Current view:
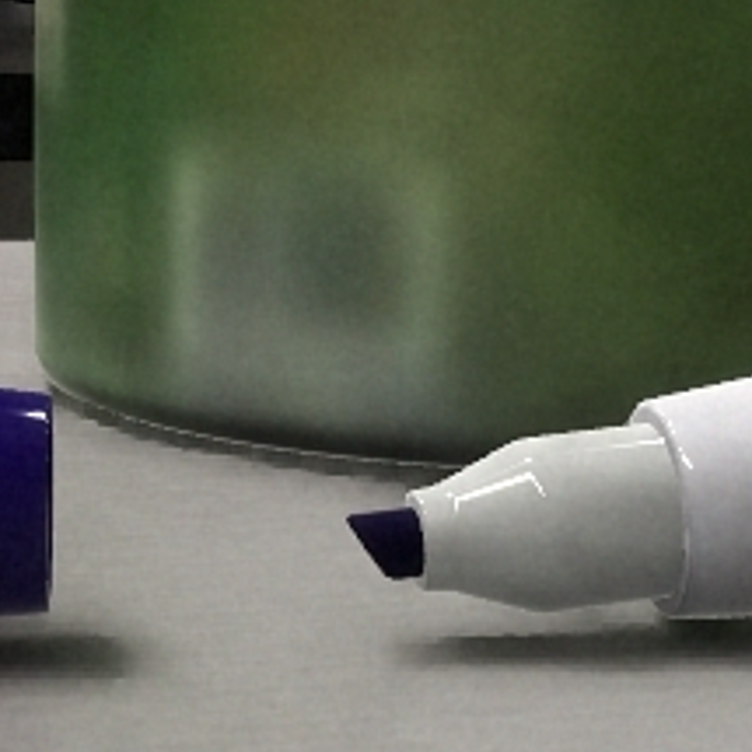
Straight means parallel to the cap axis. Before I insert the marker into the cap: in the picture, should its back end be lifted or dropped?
Dropped

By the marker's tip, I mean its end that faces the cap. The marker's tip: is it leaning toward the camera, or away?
toward

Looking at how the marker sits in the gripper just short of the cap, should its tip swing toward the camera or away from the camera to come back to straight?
Its tip should swing 10° away from the camera.

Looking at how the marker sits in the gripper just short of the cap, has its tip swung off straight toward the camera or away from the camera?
Its tip has swung 10° toward the camera.

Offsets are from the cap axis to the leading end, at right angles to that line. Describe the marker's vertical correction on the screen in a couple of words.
Move it up

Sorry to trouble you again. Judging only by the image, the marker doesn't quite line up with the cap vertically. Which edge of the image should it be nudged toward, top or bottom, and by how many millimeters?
Top, 2 mm
